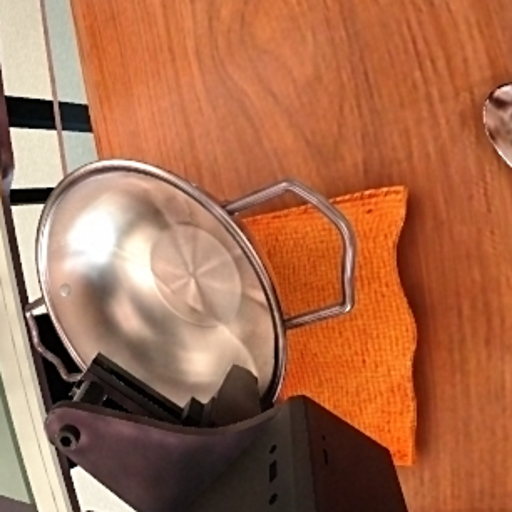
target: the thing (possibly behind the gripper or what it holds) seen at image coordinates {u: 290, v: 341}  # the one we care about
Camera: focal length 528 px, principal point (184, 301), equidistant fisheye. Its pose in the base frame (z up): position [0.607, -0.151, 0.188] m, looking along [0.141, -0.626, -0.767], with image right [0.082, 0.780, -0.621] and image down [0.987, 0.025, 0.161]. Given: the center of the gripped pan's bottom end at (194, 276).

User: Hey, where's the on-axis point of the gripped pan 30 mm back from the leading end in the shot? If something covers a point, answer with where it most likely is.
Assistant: (142, 314)

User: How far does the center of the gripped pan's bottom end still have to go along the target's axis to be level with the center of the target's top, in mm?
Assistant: 32.9 mm

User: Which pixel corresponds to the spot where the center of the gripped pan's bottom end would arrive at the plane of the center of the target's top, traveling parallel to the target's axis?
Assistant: (244, 266)

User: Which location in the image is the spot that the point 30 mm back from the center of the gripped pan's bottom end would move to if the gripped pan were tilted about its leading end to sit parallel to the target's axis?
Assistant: (136, 288)

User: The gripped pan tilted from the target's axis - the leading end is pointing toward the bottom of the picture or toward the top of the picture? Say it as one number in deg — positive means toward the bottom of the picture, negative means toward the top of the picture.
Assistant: -16

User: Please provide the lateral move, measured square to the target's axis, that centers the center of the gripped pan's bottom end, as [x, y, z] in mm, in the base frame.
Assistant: [30.0, 19.4, 0.0]

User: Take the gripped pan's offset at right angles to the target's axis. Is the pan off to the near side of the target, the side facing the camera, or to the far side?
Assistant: far

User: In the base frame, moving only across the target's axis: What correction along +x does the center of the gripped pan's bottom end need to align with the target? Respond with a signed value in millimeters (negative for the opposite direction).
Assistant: 30.0

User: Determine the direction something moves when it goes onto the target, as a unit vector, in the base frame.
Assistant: [0.00, 0.00, -1.00]

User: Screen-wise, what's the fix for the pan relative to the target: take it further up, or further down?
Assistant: Take it further down on the screen.

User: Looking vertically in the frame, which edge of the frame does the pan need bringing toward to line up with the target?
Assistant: The bottom edge
